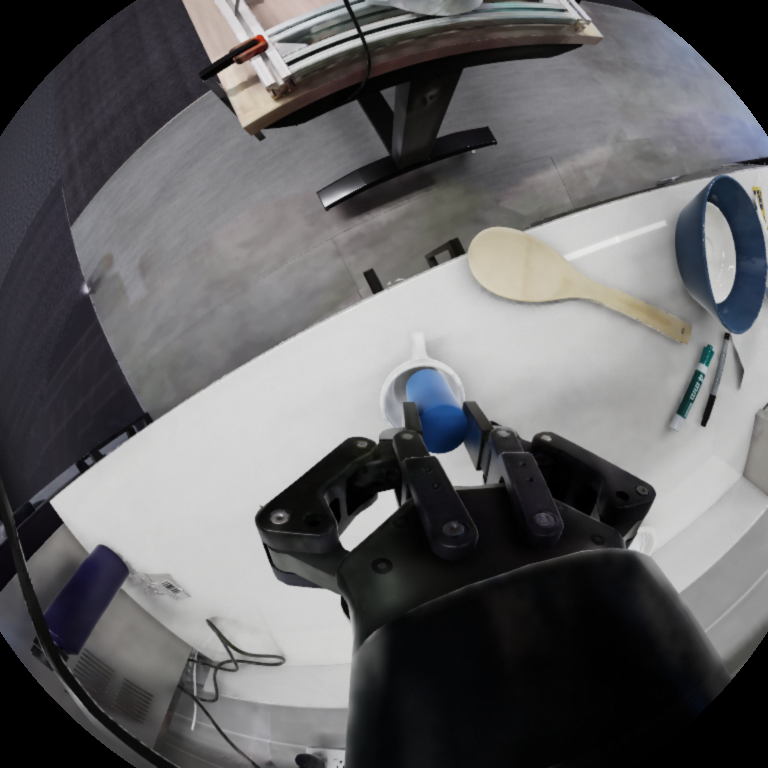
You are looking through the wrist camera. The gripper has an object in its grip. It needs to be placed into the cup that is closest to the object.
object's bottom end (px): (426, 389)
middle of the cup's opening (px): (423, 404)
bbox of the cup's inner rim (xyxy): [385, 366, 461, 438]
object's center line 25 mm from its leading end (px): (431, 403)
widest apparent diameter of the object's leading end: 42 px
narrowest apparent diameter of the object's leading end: 39 px
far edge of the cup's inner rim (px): (434, 436)
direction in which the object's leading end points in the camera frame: [-0.01, -0.34, 0.94]
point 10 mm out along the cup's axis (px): (425, 409)
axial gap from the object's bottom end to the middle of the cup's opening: 5.3 mm
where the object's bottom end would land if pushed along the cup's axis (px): (425, 386)
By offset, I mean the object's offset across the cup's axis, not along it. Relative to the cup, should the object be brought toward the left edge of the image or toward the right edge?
It should be brought toward the left edge.
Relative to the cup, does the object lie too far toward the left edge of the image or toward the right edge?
It lies too far toward the right edge.
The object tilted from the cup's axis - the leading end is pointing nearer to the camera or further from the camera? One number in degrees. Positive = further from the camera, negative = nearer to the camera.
-1
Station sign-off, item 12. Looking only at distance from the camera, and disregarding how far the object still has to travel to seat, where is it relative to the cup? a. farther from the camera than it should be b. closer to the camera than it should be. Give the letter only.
b
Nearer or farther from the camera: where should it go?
farther
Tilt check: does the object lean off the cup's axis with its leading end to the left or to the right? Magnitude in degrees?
0 deg
